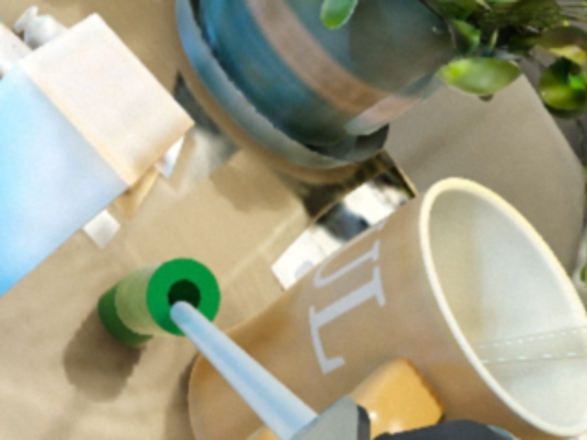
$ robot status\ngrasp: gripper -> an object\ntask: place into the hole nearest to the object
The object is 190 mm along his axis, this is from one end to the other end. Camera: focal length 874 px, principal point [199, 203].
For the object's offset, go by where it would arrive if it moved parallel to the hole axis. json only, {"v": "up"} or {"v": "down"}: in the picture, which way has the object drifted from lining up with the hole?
{"v": "down"}
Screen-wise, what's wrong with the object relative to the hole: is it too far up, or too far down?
It's too far down on the screen.
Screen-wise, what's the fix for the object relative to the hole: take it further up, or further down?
Take it further up on the screen.
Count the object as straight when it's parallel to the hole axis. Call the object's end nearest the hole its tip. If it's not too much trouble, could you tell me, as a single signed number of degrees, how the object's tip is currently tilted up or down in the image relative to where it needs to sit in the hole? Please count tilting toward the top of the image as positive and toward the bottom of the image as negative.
+9°
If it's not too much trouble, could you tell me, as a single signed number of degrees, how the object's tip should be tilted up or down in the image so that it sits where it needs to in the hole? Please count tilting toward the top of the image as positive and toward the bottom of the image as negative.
-9°
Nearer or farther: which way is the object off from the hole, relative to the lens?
Nearer
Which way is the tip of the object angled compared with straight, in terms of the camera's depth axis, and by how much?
Away from the camera, 10°
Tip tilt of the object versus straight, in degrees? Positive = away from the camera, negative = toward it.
+10°
